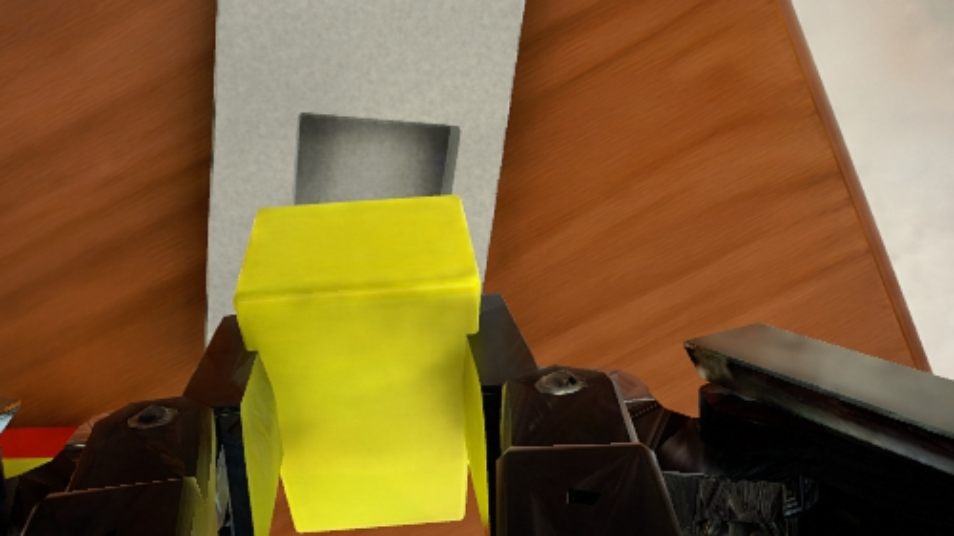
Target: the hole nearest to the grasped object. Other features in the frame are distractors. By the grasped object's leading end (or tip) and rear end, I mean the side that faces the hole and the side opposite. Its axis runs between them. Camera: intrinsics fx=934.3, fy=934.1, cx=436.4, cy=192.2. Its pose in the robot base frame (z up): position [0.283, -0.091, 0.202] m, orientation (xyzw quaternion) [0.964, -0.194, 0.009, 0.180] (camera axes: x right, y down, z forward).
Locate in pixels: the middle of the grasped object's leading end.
(372, 370)
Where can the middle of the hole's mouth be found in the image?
(366, 261)
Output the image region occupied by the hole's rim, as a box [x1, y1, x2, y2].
[278, 111, 461, 393]
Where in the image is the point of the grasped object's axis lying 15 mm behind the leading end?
(373, 430)
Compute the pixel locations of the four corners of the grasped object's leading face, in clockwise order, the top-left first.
(256, 204), (460, 191), (469, 508), (296, 523)
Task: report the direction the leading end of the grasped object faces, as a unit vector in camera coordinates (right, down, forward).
[-0.07, -0.40, 0.91]
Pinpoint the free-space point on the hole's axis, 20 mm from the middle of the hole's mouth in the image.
(368, 304)
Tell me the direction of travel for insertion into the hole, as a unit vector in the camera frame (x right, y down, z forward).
[-0.09, -0.34, 0.93]
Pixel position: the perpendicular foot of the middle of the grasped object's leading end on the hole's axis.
(371, 400)
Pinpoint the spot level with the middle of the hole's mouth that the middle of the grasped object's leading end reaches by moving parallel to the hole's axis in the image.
(366, 237)
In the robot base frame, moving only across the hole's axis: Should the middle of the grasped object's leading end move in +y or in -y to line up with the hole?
-y
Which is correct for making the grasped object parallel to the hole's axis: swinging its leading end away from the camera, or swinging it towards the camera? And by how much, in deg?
4° away
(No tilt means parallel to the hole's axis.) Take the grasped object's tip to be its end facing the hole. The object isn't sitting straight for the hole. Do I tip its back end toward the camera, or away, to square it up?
Toward
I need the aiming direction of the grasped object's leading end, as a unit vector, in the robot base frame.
[0.03, 0.05, -1.00]
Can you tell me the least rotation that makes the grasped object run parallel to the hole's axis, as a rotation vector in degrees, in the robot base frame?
[-3, 2, 0]
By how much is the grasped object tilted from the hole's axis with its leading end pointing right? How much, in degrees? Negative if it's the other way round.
1
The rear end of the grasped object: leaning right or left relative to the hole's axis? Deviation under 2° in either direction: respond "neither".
neither
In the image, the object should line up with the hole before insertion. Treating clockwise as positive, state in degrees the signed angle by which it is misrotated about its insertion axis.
-9°
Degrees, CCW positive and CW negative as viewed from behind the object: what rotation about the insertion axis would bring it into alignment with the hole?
-9°
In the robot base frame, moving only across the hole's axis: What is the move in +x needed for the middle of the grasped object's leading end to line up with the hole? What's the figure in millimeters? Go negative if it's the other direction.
-2.2
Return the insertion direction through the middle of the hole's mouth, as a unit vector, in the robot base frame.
[0.00, 0.00, -1.00]
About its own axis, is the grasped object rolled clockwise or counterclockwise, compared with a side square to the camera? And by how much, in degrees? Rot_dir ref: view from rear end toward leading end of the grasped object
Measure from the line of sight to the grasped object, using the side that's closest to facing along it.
3° counterclockwise
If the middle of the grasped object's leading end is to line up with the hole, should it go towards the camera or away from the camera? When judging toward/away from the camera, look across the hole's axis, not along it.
Away
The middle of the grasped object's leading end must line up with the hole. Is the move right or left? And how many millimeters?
0.2 mm left
